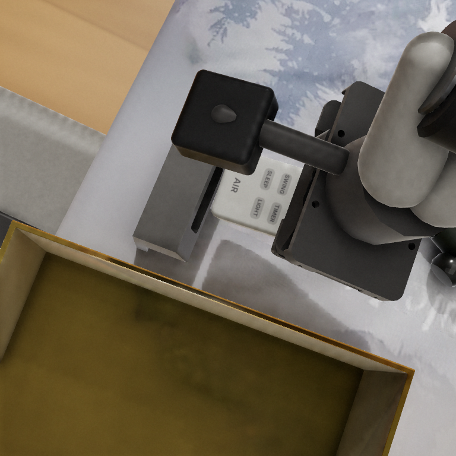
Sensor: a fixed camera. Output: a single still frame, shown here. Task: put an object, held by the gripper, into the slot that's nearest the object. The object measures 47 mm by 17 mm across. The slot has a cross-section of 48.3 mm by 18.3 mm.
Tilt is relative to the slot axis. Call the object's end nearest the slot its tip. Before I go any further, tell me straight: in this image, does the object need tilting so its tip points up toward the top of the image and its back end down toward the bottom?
Yes

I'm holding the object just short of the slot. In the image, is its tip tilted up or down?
Down

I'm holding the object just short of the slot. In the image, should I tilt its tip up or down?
Up

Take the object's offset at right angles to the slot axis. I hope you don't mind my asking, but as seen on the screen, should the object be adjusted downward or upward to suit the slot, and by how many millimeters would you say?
Downward, 13.0 mm

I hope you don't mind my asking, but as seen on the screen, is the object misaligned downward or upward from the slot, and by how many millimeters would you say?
Upward, 13.0 mm

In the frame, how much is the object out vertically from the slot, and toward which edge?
13.0 mm, toward the top edge
